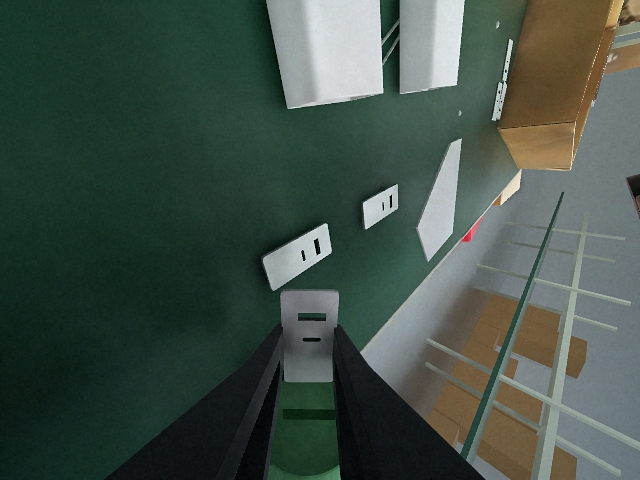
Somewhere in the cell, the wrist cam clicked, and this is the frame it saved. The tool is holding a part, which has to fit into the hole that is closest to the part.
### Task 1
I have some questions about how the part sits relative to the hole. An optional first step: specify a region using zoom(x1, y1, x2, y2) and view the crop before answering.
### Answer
zoom(200, 230, 400, 430)
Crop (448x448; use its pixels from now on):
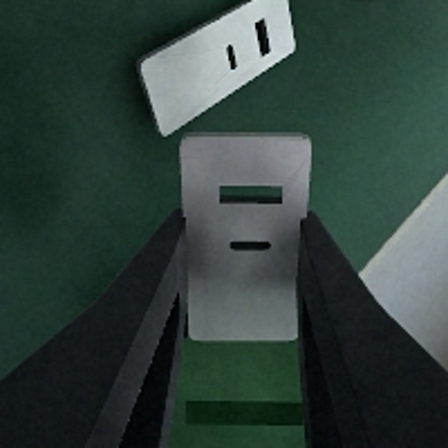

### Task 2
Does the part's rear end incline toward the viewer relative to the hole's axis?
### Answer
Yes

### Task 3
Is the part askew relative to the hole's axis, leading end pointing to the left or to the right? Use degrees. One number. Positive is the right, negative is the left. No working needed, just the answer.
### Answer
-1

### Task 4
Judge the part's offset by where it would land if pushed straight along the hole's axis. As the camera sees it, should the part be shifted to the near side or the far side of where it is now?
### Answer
the near side

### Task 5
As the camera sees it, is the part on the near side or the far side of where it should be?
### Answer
the far side

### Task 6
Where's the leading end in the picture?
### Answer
[243, 336]

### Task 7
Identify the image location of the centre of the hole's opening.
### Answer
[243, 412]

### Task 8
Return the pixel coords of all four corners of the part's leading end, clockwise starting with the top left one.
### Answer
[190, 331], [297, 331], [297, 341], [189, 340]

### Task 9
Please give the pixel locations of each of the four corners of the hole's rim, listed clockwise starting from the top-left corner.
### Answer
[185, 400], [302, 402], [303, 425], [181, 424]

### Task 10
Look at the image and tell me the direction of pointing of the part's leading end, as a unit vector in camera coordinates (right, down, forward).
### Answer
[-0.03, 0.92, 0.40]

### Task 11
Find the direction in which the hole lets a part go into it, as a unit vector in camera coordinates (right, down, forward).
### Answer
[-0.01, 0.96, 0.29]

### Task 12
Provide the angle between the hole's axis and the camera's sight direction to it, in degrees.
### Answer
37°

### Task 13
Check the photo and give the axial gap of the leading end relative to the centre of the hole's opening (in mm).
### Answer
18 mm

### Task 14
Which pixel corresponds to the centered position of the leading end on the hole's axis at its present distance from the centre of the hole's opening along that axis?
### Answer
[242, 347]
